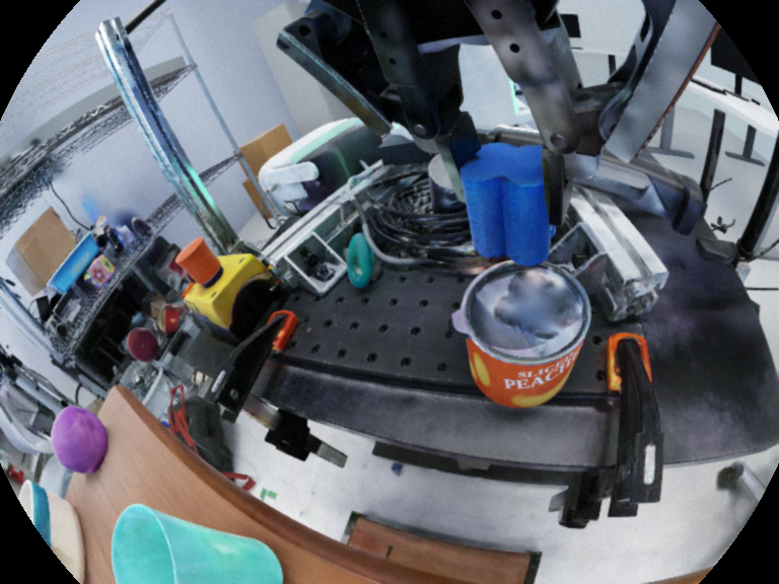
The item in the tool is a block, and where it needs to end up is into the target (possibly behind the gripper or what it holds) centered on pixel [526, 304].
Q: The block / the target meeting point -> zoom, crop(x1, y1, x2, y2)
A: crop(380, 40, 740, 400)
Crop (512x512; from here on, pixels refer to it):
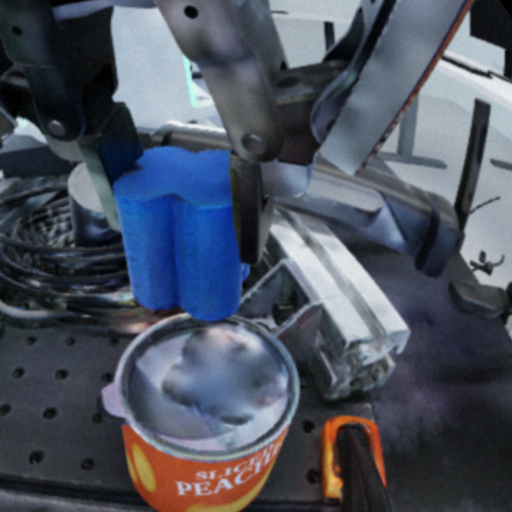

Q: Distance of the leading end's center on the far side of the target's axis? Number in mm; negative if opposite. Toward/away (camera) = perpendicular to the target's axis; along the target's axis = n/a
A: +23.0

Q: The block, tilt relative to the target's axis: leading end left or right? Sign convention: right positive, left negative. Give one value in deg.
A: +1
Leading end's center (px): [192, 278]
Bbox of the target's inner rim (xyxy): [124, 317, 288, 450]
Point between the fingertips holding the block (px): [192, 226]
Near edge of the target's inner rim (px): [202, 450]
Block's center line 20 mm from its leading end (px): [189, 229]
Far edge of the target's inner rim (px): [209, 316]
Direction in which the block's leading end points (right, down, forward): [0.31, 0.64, 0.70]
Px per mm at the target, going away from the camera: 2.3
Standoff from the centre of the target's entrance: 22.6 mm
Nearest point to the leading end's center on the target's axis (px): [211, 327]
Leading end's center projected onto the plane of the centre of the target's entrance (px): [192, 326]
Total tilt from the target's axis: 2°
